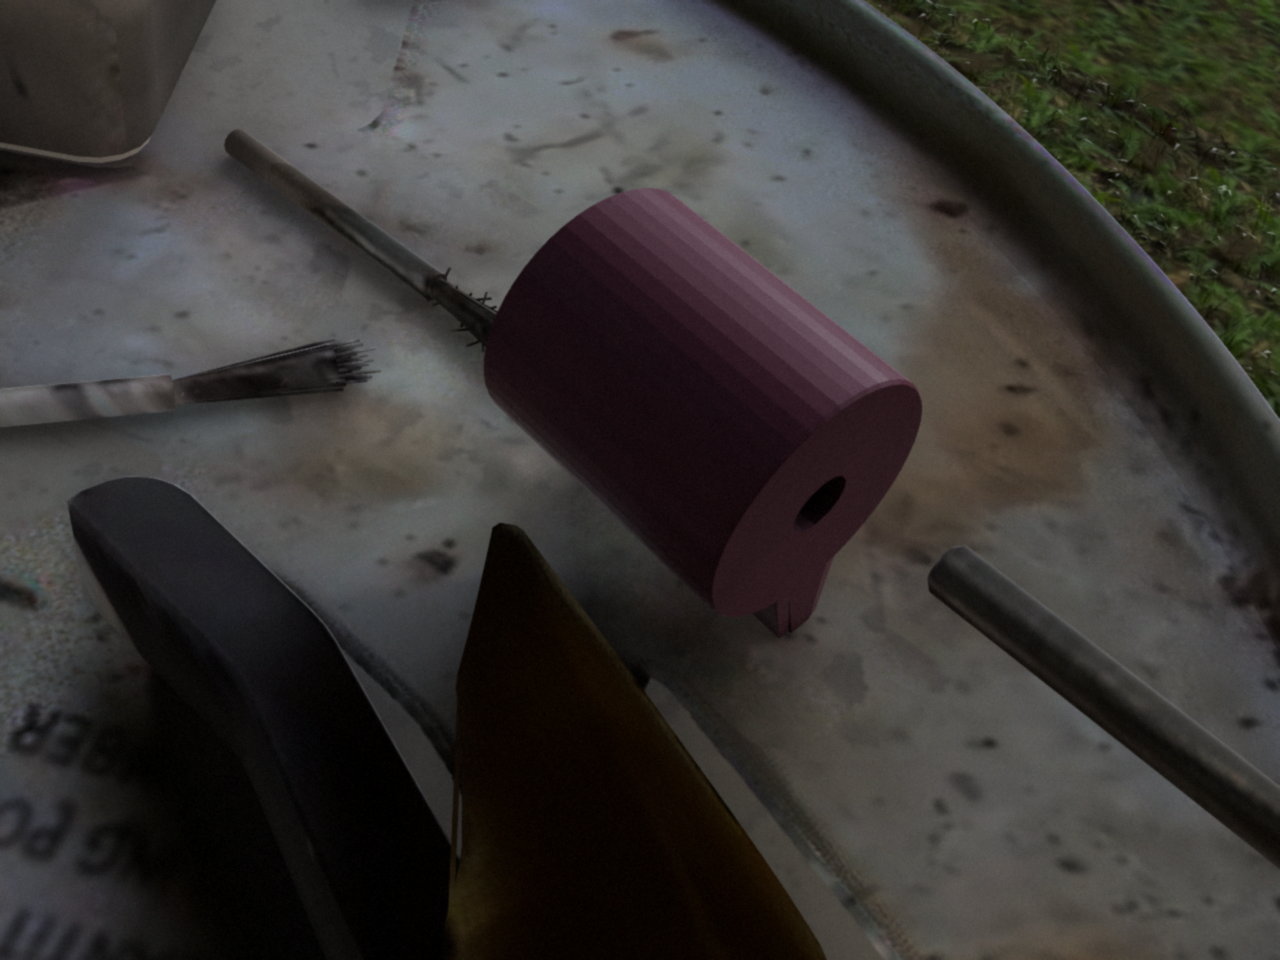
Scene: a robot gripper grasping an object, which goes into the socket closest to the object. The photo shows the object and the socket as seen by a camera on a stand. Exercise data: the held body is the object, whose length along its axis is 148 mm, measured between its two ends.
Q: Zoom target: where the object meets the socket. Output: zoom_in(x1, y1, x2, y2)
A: zoom_in(650, 350, 1070, 770)
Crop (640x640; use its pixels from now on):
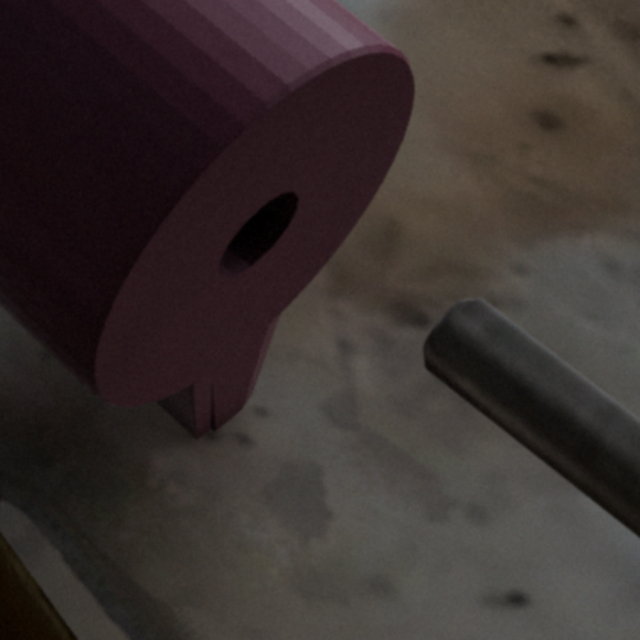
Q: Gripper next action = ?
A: Tilt the object's rear end 3.3° nearer to the camera, pivoting on its leading end. Shift the object 4.5 mm toward the bottom of the picture and 6.3 mm further from the camera. Then slide it straight in.
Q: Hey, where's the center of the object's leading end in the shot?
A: (442, 324)
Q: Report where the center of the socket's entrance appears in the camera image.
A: (258, 235)
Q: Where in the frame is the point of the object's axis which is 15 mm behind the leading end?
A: (585, 442)
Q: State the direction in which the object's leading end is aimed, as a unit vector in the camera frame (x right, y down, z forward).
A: [-0.69, -0.61, 0.38]
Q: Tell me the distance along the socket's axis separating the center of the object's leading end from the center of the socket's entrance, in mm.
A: 19.5 mm
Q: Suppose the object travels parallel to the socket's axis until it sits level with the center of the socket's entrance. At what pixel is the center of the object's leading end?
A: (273, 181)
